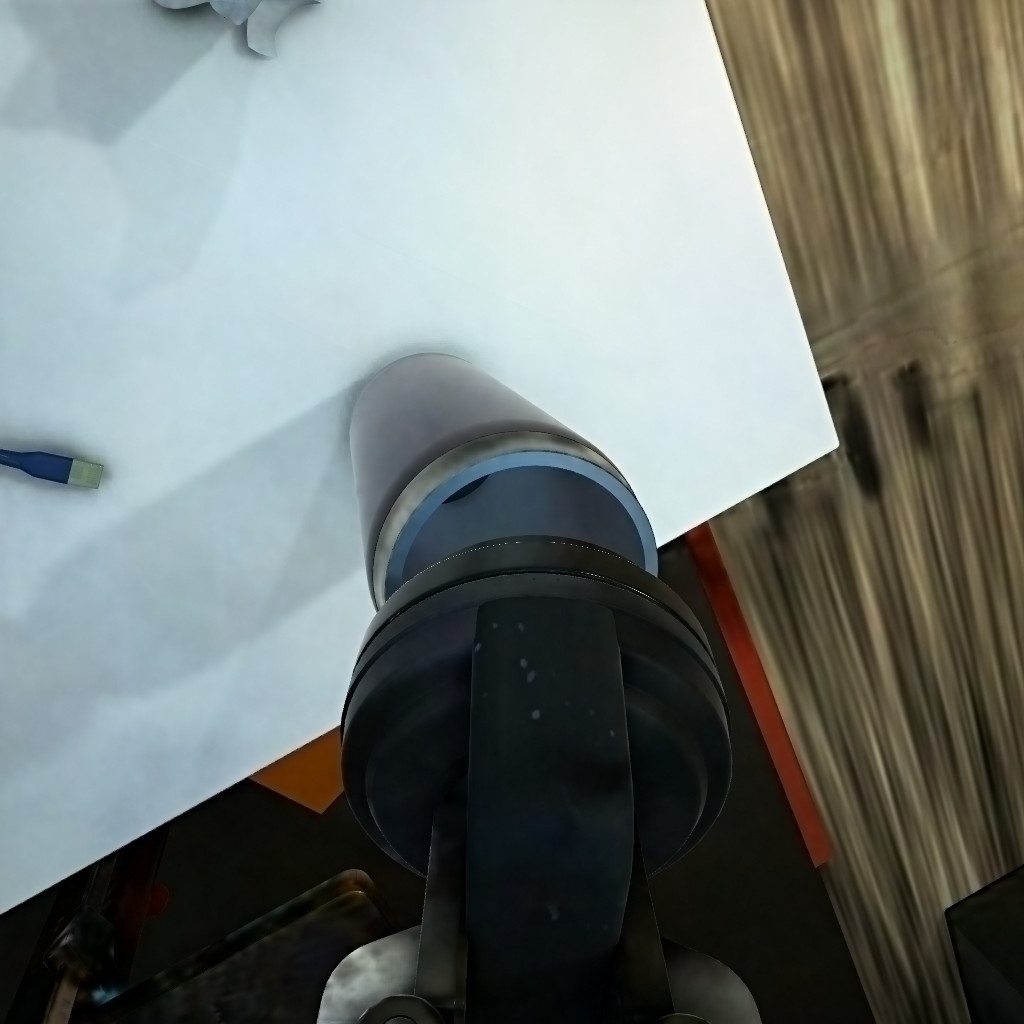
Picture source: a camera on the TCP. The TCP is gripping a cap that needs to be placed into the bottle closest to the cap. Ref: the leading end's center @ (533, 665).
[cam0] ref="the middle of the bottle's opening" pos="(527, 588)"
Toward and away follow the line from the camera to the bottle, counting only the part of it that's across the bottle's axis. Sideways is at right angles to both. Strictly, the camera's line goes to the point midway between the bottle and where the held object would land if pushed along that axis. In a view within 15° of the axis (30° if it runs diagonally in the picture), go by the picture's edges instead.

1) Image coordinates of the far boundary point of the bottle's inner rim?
(579, 681)
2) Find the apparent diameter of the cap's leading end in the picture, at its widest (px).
308 px
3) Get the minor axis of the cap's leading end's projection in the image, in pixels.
235 px
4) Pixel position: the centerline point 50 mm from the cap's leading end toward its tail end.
(536, 867)
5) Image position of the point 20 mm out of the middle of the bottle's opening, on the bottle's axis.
(546, 619)
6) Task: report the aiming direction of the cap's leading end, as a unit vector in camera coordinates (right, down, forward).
[0.01, -0.50, 0.86]
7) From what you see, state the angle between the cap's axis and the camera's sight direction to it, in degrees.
42°
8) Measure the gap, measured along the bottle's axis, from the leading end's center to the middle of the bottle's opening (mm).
39.9 mm
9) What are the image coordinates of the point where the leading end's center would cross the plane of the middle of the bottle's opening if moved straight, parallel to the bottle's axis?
(496, 594)
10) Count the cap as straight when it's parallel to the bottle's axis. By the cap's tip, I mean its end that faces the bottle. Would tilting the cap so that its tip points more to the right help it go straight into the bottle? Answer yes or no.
no
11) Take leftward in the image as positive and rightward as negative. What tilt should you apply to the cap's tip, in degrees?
18°
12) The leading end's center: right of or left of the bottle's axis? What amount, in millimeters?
left, 8.1 mm
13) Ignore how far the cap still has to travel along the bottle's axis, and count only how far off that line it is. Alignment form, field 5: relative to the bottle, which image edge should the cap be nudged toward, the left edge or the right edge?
Right edge
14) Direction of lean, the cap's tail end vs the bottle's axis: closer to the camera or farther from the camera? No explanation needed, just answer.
farther
